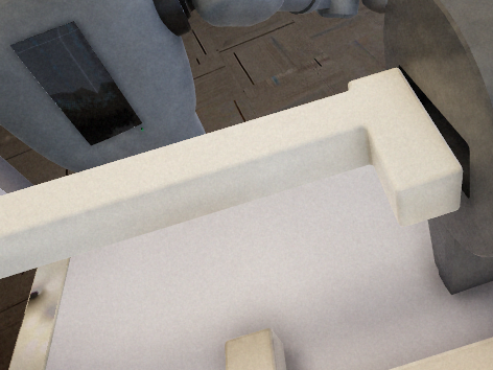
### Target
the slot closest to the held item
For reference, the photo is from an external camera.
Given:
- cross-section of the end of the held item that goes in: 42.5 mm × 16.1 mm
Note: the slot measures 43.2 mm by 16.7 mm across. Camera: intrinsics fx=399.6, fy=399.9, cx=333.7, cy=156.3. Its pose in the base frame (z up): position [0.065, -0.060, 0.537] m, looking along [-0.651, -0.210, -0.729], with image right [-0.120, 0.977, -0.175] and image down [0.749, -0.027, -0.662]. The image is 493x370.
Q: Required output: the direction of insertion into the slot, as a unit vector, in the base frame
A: [-0.37, 0.93, 0.00]

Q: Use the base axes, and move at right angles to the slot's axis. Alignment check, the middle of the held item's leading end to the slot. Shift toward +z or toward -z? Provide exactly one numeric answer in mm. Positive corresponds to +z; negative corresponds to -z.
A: 2.5

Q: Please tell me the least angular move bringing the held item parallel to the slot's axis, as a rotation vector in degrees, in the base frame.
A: [0, 0, 1]
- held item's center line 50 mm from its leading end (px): x=248, y=186

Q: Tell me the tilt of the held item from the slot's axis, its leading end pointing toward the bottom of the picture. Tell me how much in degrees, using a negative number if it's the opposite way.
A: 1
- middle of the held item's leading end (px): x=427, y=131

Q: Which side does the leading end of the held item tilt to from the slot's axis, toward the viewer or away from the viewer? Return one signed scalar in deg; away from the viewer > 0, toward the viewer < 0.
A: -1
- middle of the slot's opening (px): x=429, y=124
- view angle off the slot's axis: 73°
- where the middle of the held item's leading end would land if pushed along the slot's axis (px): x=430, y=131

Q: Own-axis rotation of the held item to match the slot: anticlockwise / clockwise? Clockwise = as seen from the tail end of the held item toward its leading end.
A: anticlockwise

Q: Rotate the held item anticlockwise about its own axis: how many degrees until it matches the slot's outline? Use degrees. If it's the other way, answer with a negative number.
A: 8

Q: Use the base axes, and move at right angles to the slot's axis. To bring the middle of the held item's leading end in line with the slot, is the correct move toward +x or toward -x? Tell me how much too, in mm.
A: -x, 0.1 mm
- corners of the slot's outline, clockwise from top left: x=398, y=63, x=469, y=145, x=469, y=200, x=403, y=110

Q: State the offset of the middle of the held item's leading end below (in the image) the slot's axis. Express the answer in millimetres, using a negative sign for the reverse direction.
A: 1.8

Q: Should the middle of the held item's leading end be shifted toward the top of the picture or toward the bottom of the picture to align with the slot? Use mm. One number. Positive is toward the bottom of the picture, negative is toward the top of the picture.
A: -1.8

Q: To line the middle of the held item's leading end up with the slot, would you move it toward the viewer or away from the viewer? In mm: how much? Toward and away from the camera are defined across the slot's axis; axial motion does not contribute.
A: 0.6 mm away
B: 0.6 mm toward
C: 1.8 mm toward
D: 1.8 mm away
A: C
